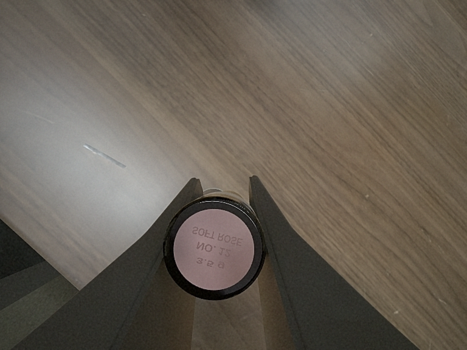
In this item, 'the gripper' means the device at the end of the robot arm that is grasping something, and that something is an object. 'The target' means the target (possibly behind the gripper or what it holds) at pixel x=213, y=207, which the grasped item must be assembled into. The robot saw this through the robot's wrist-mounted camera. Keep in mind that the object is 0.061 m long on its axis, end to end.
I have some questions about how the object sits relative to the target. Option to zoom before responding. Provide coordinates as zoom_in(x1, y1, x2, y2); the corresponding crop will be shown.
zoom_in(140, 130, 310, 300)
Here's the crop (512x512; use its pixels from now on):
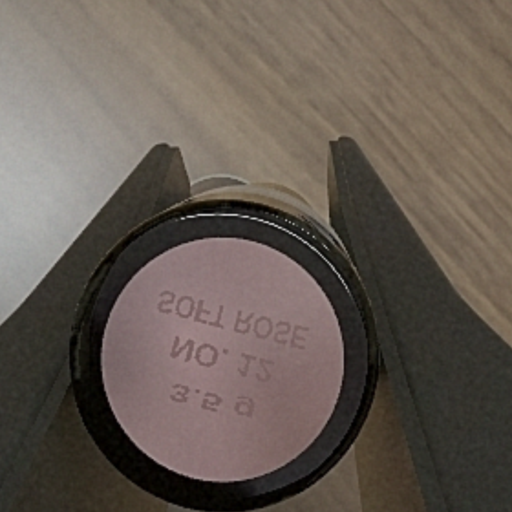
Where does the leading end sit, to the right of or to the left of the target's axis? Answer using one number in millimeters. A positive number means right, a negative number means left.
2.7
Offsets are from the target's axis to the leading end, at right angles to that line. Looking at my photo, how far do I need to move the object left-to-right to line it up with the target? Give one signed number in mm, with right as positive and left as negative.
-2.7 mm
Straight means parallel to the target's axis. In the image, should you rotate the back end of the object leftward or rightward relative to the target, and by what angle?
Rightward, 14°
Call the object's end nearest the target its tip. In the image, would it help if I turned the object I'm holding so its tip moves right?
No
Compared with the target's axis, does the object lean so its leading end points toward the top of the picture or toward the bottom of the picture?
up
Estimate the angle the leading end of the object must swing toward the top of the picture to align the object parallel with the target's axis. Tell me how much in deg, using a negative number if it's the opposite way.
-6
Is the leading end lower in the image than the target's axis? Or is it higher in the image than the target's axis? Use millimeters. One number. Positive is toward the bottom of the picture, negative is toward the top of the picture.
1.1
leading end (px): (263, 240)
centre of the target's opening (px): (221, 232)
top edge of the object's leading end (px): (263, 181)
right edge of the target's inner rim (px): (275, 232)
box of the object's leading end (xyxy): [205, 182, 321, 299]
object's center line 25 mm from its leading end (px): (253, 268)
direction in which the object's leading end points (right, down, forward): [0.02, 0.02, 1.00]
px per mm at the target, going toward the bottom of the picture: 6.3
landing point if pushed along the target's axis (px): (237, 239)
